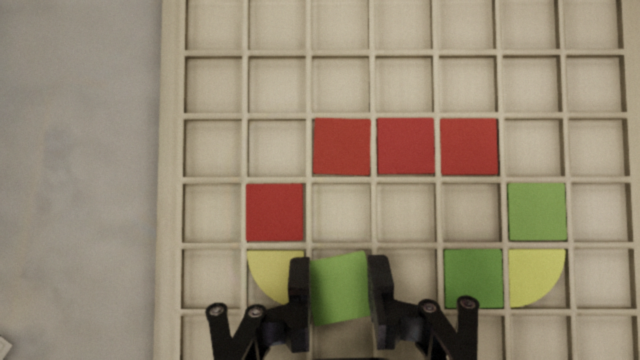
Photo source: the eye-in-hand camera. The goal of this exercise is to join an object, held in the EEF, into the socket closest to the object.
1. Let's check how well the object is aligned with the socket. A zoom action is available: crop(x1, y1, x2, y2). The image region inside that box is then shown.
crop(300, 230, 420, 350)
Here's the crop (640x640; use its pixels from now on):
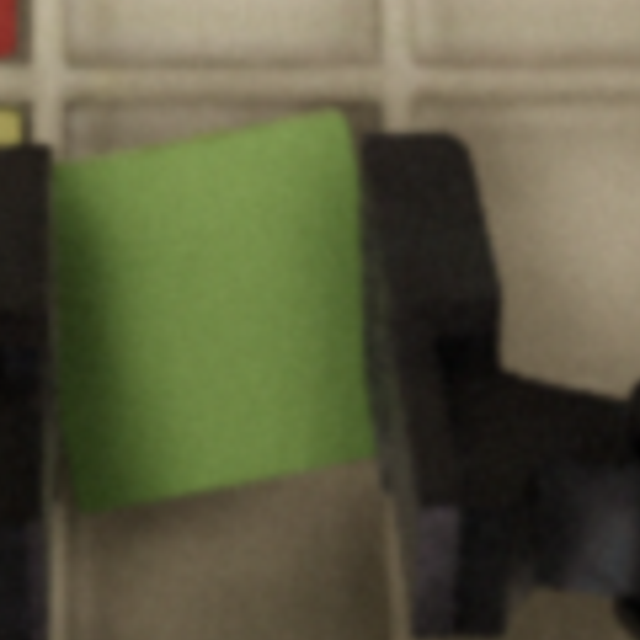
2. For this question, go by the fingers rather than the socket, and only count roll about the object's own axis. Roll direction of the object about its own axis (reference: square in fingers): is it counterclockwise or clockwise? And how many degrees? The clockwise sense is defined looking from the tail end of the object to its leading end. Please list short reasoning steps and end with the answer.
Across its leading end, its midline runs from [47, 336] to [374, 270]
Square in the fingers, that would run from [44, 308] to [378, 298]
So it's rolled about 10° counterclockwise
Final answer: Counterclockwise, 10°
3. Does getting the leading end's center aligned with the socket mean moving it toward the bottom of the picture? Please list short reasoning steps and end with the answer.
Leading end at [211, 303], socket at [224, 260]
Gap along the axis ≈ 15.2 mm
Pushed straight in, it lands at [203, 271]
Its miss has a component of 10.3 px toward the bottom of the picture
Scale that way ≈ 12.13 px/mm
Offset = 10.3 / 12.13 = 0.8 mm
Final answer: No
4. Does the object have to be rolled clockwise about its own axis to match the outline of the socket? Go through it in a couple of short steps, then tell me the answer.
Across its leading end, its midline runs from [47, 336] to [374, 270]
Matched to the socket, that would run from [44, 304] to [378, 303]
So it's rolled about 11° counterclockwise
Final answer: Yes
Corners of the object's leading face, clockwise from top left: [14, 171], [341, 106], [408, 436], [80, 502]
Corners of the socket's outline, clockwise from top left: [64, 99], [383, 99], [386, 423], [64, 423]
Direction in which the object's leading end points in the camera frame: [0.01, 0.04, 1.00]
